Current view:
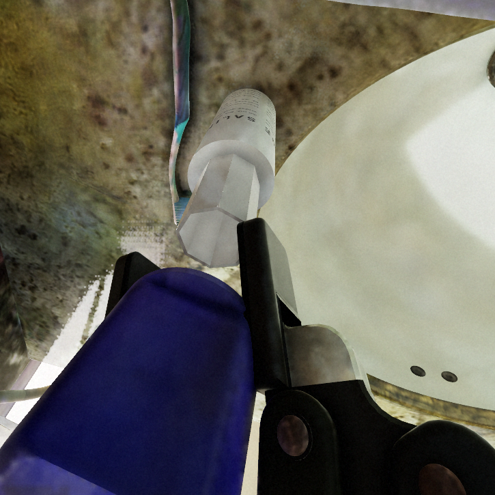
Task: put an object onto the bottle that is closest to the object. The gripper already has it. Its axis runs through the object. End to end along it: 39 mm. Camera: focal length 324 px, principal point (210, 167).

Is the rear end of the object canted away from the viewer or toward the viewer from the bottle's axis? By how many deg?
toward, 13 deg
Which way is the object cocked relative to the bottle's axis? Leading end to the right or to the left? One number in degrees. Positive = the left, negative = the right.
-7
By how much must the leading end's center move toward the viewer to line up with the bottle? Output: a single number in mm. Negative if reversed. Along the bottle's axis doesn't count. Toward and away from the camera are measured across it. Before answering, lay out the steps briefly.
Leading end at (187, 334), bottle at (213, 239)
Gap along the axis ≈ 27.2 mm
Pushed straight on, it lands at (209, 255)
Its miss has a component of 16.4 px away from the viewer
Scale that way ≈ 2.5 px/mm
Offset = 16.4 / 2.5 = 6.6 mm
So: 6.6
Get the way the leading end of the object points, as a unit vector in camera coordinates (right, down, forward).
[0.24, -0.21, 0.95]
